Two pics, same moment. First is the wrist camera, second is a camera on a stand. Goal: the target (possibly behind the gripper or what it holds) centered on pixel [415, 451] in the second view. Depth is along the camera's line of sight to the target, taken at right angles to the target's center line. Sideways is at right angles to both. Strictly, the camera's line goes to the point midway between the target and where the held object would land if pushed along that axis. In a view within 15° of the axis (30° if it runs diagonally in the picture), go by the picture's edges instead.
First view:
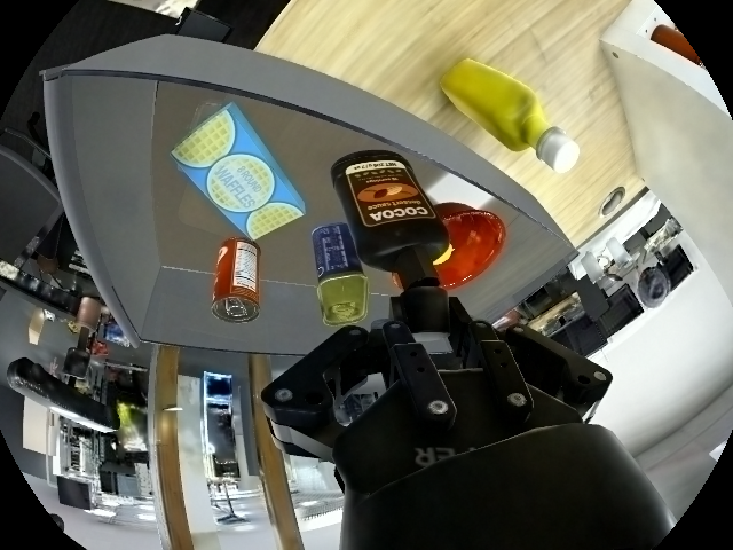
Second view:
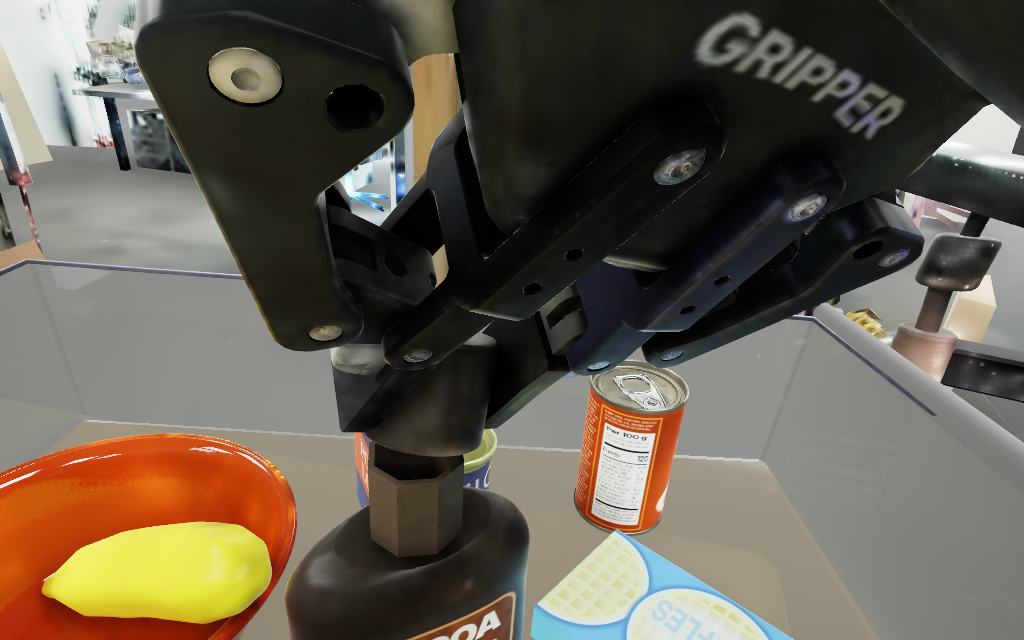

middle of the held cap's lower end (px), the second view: [422, 433]
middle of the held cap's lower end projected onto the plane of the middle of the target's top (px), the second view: [422, 449]
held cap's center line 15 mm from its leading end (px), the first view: [424, 318]
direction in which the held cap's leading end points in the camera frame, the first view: [0.03, -0.91, 0.41]
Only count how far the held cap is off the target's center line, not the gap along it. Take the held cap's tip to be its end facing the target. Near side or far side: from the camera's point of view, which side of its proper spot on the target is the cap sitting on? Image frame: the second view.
Far side
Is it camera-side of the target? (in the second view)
No.
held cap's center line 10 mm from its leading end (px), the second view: [428, 395]
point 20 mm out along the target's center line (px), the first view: [434, 315]
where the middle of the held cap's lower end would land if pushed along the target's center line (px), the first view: [421, 288]
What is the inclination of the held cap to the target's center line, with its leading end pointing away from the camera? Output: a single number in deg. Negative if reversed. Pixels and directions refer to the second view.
-17
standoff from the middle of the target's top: 4.9 mm
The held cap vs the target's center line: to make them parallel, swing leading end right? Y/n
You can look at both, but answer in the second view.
yes
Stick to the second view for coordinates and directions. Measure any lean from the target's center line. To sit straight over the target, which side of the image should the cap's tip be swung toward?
Right
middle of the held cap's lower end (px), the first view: [423, 295]
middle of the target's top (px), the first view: [423, 288]
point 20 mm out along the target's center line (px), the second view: [415, 384]
